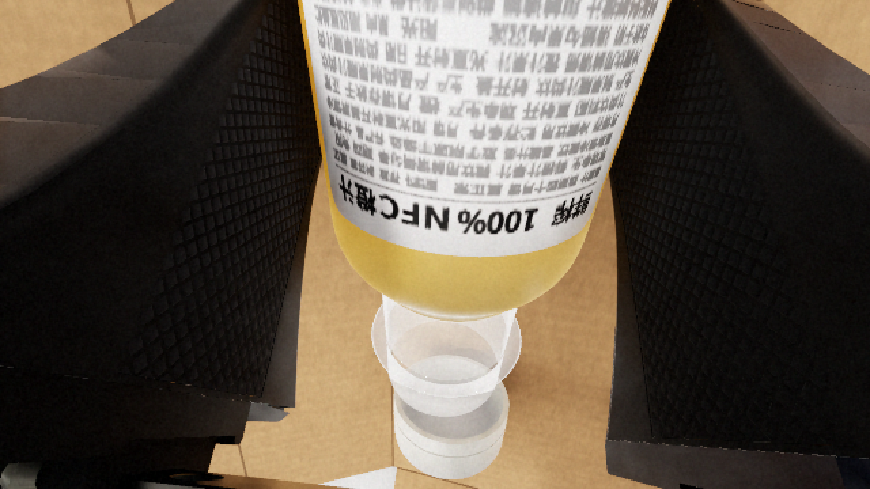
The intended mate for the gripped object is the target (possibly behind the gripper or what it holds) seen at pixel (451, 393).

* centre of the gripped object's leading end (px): (443, 363)
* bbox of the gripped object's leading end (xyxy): [388, 320, 498, 416]
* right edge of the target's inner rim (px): (503, 399)
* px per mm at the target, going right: 2.9
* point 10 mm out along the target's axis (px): (453, 370)
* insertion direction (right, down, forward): [-0.05, 0.92, 0.39]
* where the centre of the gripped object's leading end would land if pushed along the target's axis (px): (440, 405)
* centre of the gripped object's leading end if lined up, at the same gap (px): (455, 351)
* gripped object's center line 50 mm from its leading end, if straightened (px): (454, 209)

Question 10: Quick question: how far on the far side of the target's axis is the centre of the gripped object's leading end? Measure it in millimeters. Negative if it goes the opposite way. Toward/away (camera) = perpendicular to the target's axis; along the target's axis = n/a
-6

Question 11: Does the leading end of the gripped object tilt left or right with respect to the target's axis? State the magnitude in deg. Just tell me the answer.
left, 1°

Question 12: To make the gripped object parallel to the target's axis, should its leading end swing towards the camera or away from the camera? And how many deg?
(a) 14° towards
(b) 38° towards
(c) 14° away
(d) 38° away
a

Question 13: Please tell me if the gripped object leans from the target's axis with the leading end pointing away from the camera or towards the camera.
away
